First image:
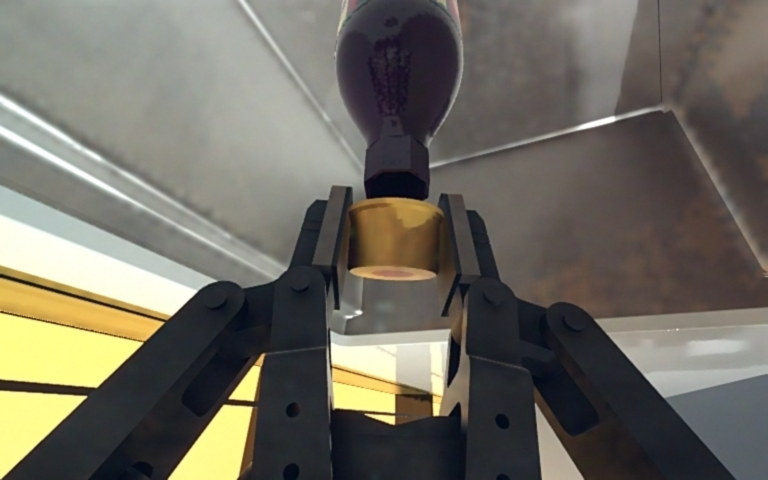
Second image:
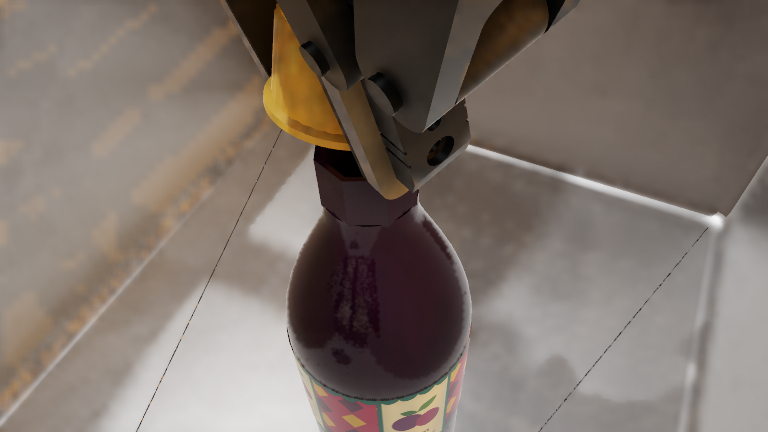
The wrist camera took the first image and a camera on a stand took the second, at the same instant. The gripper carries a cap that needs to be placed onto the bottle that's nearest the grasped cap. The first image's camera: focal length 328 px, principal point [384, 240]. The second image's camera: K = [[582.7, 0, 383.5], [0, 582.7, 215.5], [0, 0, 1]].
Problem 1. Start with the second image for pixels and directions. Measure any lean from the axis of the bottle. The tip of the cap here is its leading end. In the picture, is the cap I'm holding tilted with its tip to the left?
Yes
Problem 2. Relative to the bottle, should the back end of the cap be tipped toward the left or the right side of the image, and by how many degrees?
Toward the left side, 12 degrees
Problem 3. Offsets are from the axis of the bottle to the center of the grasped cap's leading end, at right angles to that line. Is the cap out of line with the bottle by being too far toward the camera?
Yes
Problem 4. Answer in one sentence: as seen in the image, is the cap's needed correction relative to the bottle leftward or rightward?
Its needed correction is rightward.
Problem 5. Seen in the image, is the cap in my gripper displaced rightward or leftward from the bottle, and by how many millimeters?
Leftward, 5 mm
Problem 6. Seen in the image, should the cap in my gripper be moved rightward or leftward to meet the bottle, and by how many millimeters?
Rightward, 5 mm
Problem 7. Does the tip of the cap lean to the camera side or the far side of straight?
It leans to the camera side, by 7°.
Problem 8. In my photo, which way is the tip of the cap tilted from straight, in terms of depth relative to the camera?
Toward the camera
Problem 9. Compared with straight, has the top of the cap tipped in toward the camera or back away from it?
It has tipped 7 degrees back away from the camera.
